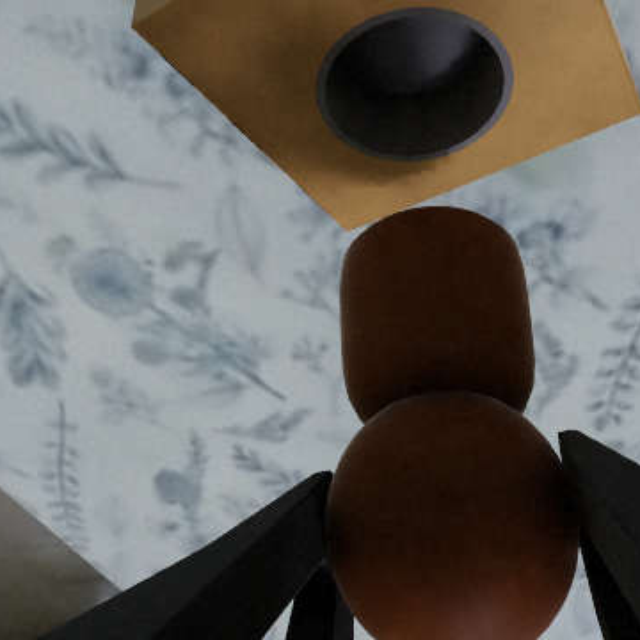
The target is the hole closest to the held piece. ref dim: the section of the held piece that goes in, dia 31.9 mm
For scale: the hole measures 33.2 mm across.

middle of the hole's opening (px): [414, 93]
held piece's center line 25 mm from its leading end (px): [439, 383]
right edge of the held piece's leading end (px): [515, 250]
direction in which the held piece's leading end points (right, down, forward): [-0.03, -0.84, 0.54]
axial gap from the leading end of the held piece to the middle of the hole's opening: 30.0 mm
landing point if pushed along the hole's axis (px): [417, 134]
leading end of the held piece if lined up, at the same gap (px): [426, 220]
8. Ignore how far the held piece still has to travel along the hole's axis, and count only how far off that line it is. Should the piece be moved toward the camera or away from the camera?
toward the camera
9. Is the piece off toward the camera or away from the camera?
away from the camera
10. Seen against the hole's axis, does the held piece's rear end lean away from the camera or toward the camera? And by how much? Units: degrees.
2 degrees toward
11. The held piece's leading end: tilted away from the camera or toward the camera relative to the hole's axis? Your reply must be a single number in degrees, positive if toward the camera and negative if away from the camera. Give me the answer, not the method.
-2
